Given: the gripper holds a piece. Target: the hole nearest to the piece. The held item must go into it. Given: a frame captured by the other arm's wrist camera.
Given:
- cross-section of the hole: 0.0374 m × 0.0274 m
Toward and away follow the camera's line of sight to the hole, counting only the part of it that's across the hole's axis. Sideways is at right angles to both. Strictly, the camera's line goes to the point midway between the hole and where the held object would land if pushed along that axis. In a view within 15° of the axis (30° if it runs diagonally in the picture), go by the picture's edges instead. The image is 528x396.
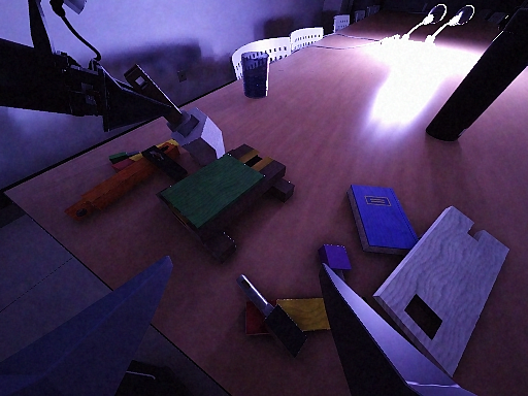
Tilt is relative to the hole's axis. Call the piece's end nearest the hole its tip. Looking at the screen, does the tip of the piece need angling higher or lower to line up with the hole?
Higher
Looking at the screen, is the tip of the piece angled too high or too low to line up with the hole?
Too low
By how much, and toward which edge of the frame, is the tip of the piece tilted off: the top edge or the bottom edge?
6.1° toward the bottom edge
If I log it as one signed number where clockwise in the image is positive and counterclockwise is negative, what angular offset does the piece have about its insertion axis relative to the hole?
5.9°
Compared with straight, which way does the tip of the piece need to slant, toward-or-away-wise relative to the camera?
Away from the camera
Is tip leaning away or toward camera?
toward
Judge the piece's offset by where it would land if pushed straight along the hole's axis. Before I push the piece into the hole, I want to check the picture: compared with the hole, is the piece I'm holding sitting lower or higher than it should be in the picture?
lower
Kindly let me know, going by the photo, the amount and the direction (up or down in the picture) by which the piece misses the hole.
Down, 3.7 mm
